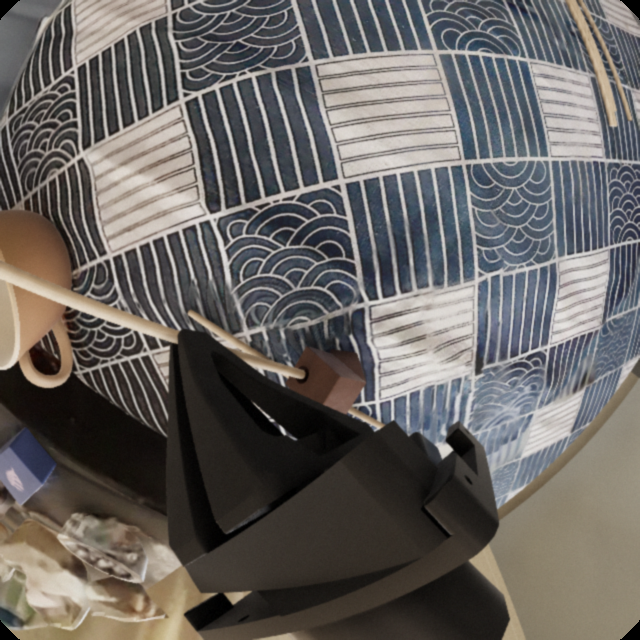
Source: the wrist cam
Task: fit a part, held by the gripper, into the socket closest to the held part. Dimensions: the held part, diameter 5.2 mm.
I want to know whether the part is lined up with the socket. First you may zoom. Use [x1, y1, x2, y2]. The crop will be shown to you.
[230, 320, 330, 420]
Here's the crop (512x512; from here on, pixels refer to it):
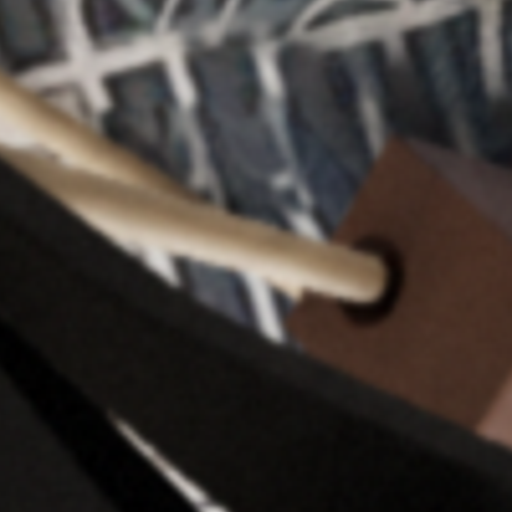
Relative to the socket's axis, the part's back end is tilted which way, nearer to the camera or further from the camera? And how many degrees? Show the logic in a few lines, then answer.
Leading end at [370, 279]
30 mm back along its center line: [175, 225]
If it were straight, that would be at [149, 226]
The difference has a component of 22.4 px nearer to the camera
At about 5.76 px/mm, that's 22.4 / 5.76 = 3.9 mm
Its back end leans asin(3.9 / 30) = 7° that way, so its leading end points further from the camera
=> nearer, 7°
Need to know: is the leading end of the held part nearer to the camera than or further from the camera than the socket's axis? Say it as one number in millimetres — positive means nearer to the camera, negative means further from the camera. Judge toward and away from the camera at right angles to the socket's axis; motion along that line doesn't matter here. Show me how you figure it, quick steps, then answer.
Leading end at [370, 279], socket at [369, 280]
Gap along the axis ≈ 2.4 mm
Pushed straight in, it lands at [386, 283]
Its miss has a component of 17.2 px nearer to the camera
Scale that way ≈ 6.02 px/mm
Offset = 17.2 / 6.02 = 2.9 mm
=> 2.9
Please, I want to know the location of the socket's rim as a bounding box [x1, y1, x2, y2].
[337, 233, 403, 327]
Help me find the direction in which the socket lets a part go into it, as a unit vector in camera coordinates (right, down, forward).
[0.69, 0.29, 0.67]
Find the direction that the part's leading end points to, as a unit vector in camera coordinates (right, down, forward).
[0.58, 0.31, 0.75]
